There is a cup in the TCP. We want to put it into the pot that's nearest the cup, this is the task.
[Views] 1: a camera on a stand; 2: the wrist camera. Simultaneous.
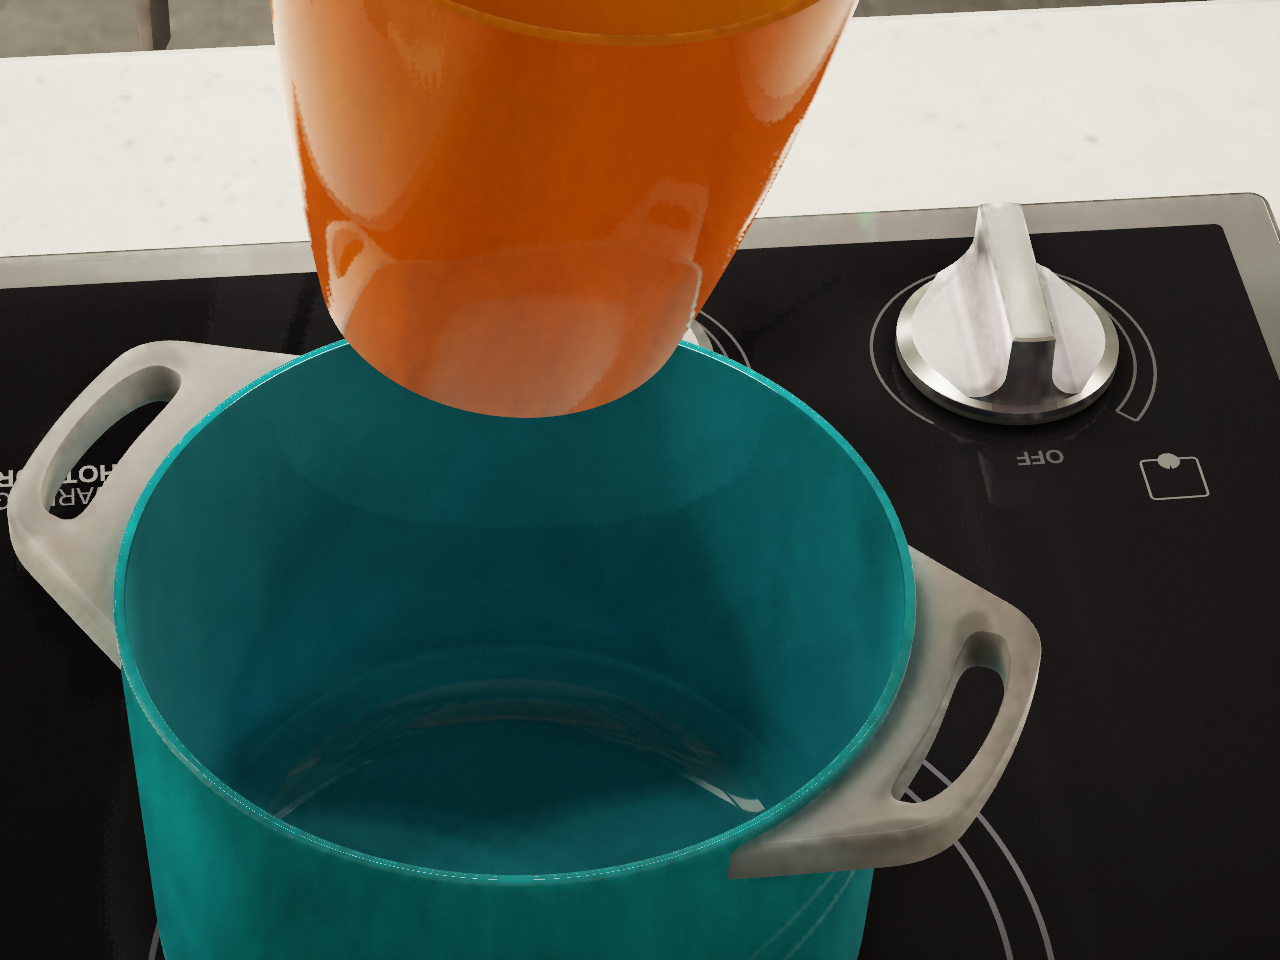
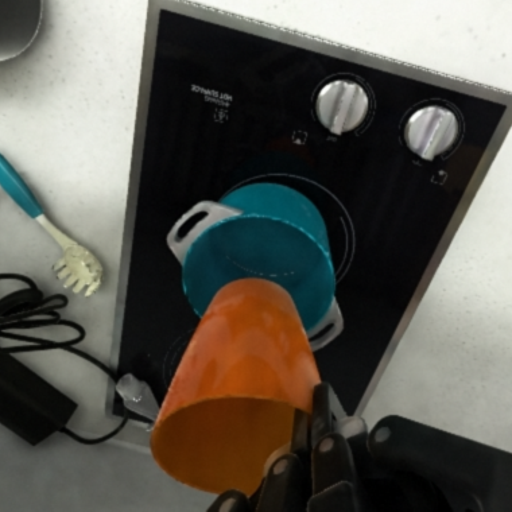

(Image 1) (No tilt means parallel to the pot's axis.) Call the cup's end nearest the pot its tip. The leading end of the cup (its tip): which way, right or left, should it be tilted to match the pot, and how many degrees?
Right, 6°
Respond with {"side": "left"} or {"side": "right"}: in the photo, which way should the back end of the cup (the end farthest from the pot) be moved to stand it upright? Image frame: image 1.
{"side": "left"}
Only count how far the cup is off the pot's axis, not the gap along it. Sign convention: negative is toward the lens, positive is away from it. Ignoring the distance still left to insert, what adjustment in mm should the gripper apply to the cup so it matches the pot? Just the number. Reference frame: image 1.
-13.7
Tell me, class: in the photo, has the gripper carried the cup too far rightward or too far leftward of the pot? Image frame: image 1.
It has carried it too far leftward.
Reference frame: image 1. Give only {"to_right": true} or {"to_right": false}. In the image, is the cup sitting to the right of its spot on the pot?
{"to_right": false}
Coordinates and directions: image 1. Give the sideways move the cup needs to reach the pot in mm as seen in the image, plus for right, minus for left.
+1.9 mm
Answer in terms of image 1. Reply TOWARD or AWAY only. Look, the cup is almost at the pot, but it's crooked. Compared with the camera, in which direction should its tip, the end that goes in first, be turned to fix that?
TOWARD
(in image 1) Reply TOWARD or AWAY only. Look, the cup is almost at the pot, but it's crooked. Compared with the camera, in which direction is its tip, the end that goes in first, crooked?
AWAY
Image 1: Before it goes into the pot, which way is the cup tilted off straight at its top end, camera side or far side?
Camera side
